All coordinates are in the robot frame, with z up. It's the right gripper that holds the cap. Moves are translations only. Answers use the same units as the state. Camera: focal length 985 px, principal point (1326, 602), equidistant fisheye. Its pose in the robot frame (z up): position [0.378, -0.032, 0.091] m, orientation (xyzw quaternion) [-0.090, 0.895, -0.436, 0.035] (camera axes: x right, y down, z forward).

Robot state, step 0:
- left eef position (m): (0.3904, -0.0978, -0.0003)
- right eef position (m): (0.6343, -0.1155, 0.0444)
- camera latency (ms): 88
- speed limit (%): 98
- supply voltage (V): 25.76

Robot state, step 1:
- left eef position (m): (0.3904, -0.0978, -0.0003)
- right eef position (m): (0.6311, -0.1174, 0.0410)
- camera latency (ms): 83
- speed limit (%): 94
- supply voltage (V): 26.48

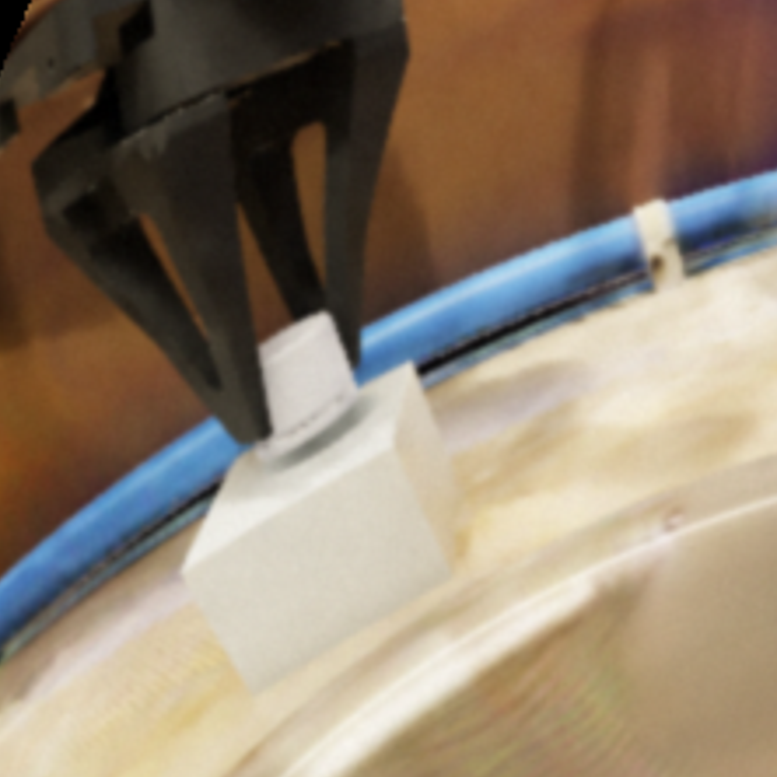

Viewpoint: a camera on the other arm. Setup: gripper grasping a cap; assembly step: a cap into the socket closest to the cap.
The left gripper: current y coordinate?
-0.0978 m
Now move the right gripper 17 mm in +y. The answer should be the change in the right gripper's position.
(0.0000, 0.0170, 0.0000)
